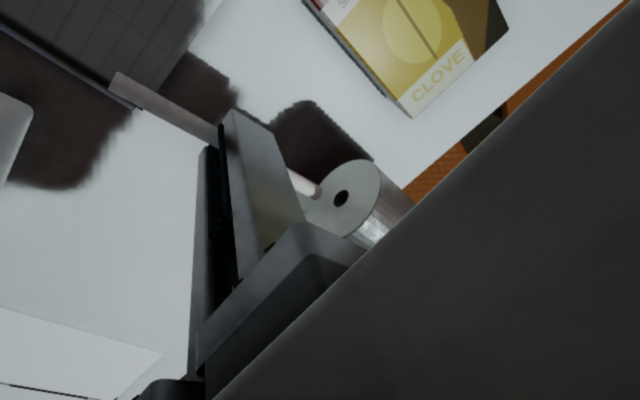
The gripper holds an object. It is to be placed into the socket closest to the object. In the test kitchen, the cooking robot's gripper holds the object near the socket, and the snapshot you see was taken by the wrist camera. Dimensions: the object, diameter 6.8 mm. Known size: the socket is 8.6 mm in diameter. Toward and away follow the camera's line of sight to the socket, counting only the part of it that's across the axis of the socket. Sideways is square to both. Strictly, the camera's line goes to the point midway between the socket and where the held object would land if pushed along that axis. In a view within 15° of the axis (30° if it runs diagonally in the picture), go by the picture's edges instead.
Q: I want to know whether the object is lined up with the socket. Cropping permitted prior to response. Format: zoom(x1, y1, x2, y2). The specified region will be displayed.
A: zoom(270, 150, 370, 250)
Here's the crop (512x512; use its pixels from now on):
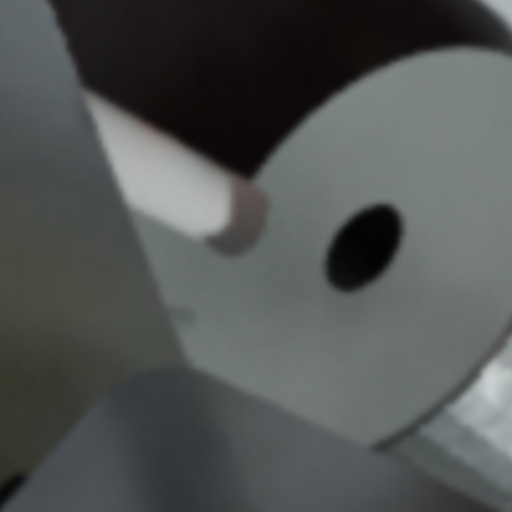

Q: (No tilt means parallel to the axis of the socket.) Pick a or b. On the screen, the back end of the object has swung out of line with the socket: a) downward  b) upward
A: a

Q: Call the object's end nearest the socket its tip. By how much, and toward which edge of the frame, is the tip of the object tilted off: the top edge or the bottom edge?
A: 6° toward the top edge

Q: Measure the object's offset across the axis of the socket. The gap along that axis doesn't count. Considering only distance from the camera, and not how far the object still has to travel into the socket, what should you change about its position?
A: Move it closer to the camera

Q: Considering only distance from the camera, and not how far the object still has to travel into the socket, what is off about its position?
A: It is too far from the camera
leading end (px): (247, 224)
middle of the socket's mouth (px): (363, 247)
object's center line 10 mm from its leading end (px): (162, 177)
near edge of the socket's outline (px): (388, 265)
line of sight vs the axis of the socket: 52°
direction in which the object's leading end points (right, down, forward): [0.73, 0.39, 0.55]
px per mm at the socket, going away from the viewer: 7.0
